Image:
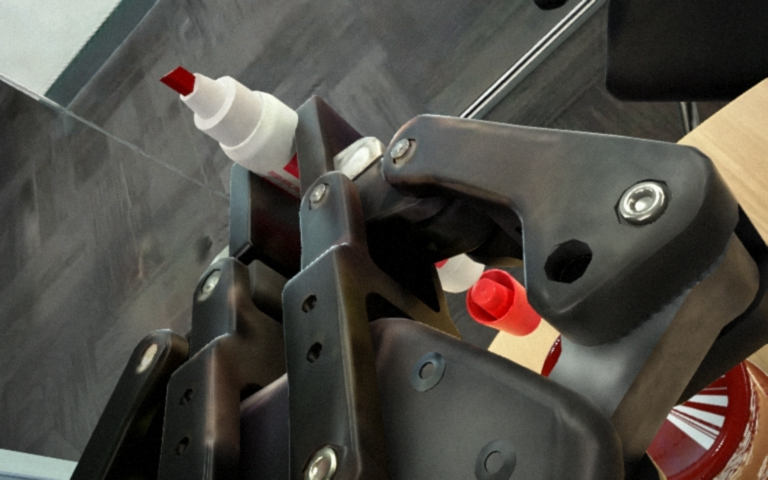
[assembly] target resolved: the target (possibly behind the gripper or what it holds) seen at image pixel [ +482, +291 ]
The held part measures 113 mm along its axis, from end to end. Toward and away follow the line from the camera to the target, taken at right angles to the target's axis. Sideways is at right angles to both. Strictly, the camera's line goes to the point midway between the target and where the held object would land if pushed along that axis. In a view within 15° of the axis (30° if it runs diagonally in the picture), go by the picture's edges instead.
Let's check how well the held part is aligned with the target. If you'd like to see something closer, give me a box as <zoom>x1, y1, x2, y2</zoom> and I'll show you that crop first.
<zoom>410, 230, 510, 330</zoom>
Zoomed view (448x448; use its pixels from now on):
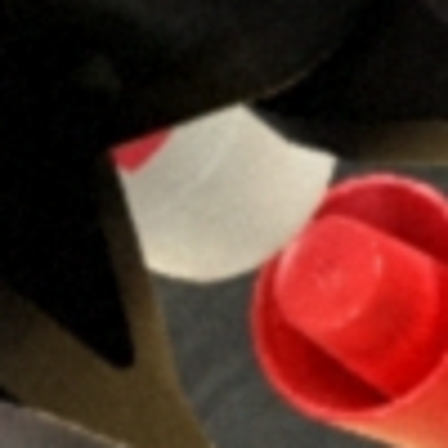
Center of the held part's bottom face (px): (226, 160)
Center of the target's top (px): (324, 273)
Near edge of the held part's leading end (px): (316, 217)
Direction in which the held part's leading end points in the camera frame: [0.60, 0.37, 0.71]
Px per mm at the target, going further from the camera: 11.3
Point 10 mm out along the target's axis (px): (251, 227)
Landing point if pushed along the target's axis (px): (331, 228)
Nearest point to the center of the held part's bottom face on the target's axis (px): (217, 206)
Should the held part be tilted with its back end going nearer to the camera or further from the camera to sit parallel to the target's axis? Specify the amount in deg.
0.9 deg further
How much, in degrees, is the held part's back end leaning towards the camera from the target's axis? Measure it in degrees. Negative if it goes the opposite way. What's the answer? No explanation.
0.9
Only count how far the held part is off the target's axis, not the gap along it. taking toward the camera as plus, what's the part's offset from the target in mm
-1.6 mm
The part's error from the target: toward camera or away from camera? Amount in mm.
Away from camera, 1.6 mm.
